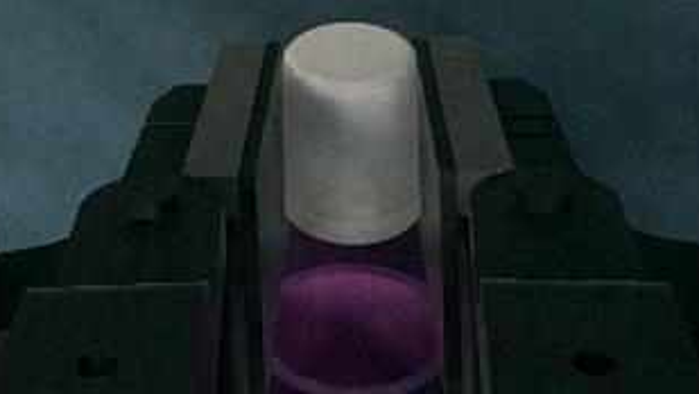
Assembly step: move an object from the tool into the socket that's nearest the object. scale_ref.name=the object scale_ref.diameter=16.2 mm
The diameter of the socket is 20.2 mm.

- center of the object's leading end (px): [352, 198]
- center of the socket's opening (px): [353, 326]
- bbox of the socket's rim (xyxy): [264, 272, 442, 387]
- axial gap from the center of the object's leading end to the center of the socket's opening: 14 mm
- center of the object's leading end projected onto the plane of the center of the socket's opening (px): [353, 306]
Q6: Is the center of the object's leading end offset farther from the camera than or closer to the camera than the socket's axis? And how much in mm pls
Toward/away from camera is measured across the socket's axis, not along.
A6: farther, 4 mm
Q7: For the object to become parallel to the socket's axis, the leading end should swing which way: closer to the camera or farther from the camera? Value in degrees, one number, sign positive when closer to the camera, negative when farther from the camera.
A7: 5
